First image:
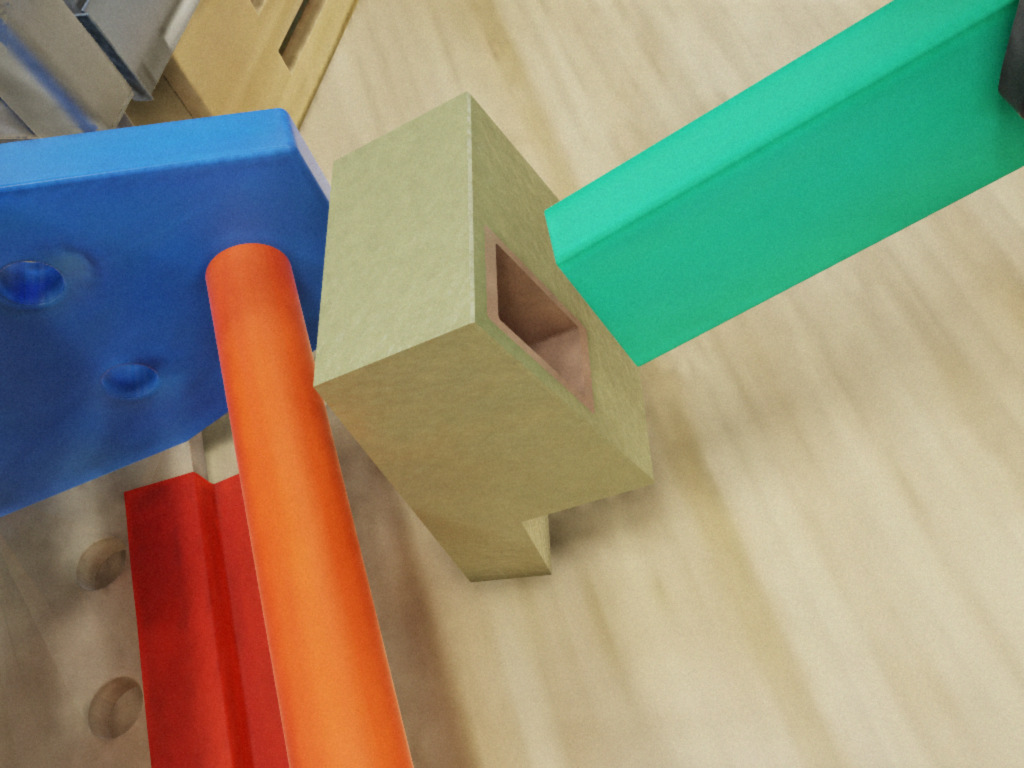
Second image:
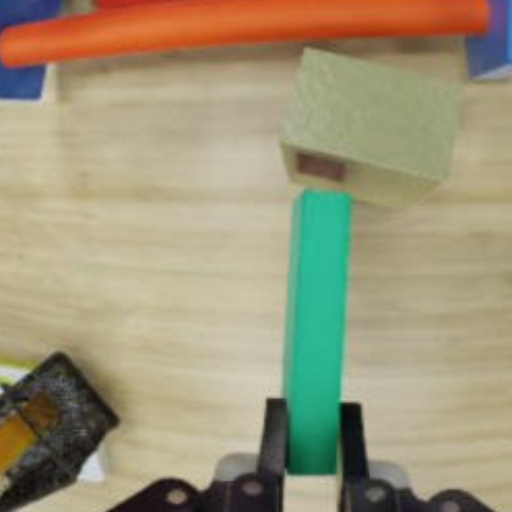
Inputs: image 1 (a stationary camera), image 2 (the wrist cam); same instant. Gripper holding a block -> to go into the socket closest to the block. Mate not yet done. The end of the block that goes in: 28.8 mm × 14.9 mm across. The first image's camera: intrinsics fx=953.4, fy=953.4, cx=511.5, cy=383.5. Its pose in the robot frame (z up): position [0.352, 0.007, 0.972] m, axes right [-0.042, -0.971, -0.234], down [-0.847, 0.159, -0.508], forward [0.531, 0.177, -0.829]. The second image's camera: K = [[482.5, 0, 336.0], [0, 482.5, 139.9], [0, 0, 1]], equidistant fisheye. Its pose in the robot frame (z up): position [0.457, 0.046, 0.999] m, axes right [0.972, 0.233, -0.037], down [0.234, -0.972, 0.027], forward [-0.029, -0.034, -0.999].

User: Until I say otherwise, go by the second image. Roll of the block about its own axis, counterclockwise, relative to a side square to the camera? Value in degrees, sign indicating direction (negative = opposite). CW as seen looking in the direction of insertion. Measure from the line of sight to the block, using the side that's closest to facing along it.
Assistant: -9
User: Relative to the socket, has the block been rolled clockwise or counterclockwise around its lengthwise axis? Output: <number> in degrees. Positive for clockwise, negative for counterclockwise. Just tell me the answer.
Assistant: 9
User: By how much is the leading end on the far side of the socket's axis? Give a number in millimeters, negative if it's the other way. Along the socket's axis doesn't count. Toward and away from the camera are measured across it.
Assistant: -0.5
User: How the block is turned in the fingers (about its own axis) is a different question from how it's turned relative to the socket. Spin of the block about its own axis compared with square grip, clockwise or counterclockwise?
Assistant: Clockwise
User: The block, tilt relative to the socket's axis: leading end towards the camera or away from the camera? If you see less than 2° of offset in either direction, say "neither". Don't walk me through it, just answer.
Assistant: neither
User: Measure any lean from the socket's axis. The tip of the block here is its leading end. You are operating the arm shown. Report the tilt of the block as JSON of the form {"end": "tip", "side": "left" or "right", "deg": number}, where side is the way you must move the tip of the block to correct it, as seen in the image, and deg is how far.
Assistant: {"end": "tip", "side": "right", "deg": 10}
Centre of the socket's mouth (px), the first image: [542, 323]
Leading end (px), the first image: [591, 291]
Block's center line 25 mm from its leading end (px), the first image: [723, 217]
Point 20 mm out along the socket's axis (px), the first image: [646, 283]
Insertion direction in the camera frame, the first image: [-0.85, 0.31, 0.43]
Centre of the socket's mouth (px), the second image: [319, 167]
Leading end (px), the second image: [319, 198]
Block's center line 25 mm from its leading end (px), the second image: [314, 273]
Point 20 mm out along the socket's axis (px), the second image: [305, 225]
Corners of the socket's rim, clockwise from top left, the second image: [295, 151], [345, 163], [340, 181], [298, 171]
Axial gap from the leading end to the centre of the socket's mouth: 10.1 mm
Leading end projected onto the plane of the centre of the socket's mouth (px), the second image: [326, 169]
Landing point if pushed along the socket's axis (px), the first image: [540, 311]
